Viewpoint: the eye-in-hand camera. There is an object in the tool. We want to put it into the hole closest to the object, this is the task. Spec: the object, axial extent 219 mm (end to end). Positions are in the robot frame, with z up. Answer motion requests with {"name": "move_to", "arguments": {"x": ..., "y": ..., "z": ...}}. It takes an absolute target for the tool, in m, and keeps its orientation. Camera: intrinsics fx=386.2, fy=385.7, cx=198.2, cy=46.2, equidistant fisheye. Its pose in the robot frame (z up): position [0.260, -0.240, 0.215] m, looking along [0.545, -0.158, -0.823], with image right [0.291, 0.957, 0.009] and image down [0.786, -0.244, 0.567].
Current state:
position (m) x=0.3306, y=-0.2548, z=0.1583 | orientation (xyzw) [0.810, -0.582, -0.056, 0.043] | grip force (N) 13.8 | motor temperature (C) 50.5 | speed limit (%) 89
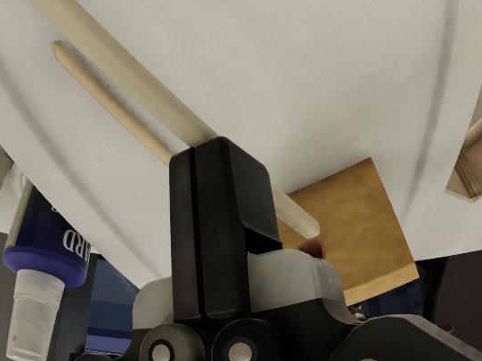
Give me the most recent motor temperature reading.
50.5 C
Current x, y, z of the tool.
x=0.3306, y=-0.2548, z=0.1583
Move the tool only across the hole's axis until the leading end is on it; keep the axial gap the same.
{"name": "move_to", "arguments": {"x": 0.3331, "y": -0.2643, "z": 0.1547}}
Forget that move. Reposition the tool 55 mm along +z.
{"name": "move_to", "arguments": {"x": 0.3306, "y": -0.2548, "z": 0.2133}}
